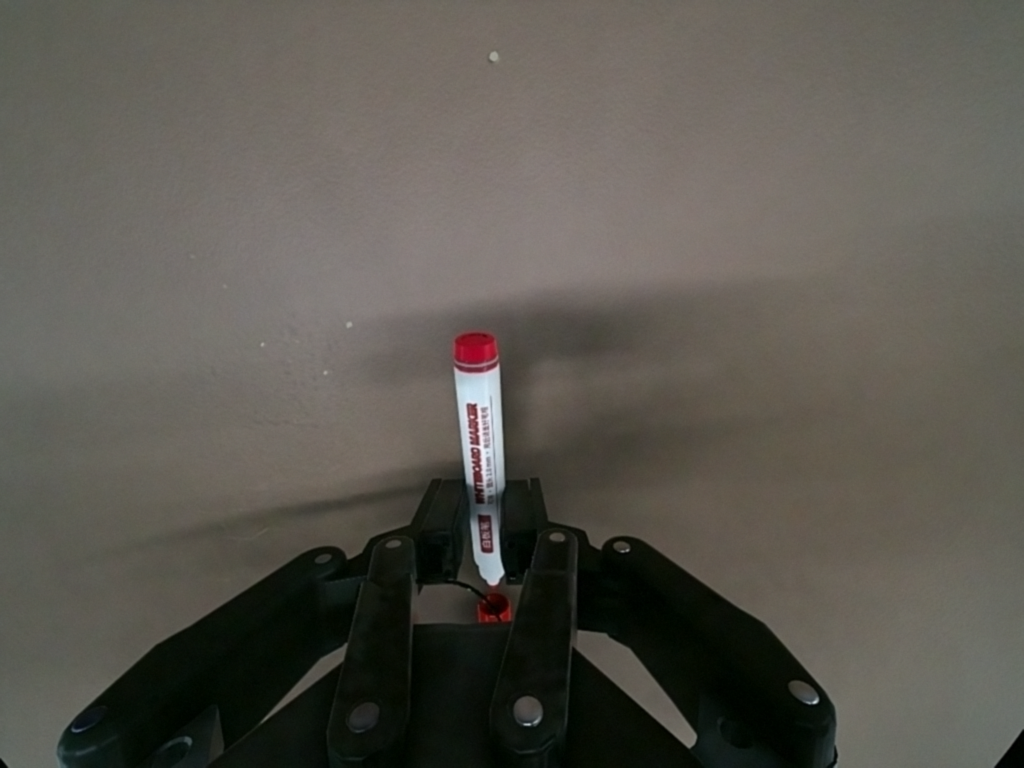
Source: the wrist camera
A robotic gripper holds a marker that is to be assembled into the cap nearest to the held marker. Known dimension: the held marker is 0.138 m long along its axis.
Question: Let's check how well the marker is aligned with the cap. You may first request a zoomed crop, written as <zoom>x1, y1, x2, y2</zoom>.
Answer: <zoom>430, 510, 550, 630</zoom>
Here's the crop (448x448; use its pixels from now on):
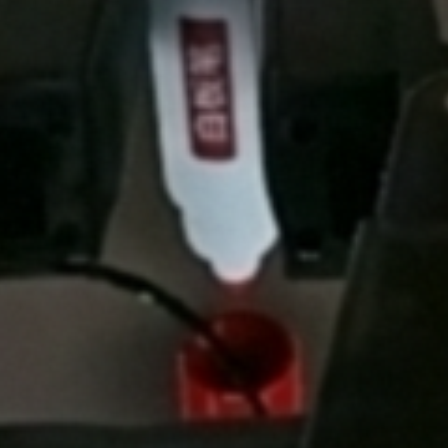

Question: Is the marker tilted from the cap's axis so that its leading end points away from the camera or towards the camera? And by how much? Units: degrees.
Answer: Away, 15°

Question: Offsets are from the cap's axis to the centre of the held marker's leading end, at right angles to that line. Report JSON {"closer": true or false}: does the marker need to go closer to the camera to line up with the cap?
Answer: {"closer": false}

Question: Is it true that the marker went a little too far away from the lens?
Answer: No

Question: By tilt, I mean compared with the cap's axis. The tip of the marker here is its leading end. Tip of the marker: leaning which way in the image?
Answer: Right

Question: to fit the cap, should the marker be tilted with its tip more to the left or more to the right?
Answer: left

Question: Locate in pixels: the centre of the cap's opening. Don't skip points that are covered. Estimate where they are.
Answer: (239,351)

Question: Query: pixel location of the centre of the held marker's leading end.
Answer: (237,287)

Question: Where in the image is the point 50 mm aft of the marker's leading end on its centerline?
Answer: (217,26)

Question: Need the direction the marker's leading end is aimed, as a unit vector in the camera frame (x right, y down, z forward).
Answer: [0.03, 0.88, 0.47]

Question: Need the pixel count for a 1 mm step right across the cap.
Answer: 7.1

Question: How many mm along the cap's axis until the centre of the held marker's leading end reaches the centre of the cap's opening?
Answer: 12 mm

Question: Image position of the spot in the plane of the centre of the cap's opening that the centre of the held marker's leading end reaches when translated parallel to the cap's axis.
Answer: (240,359)
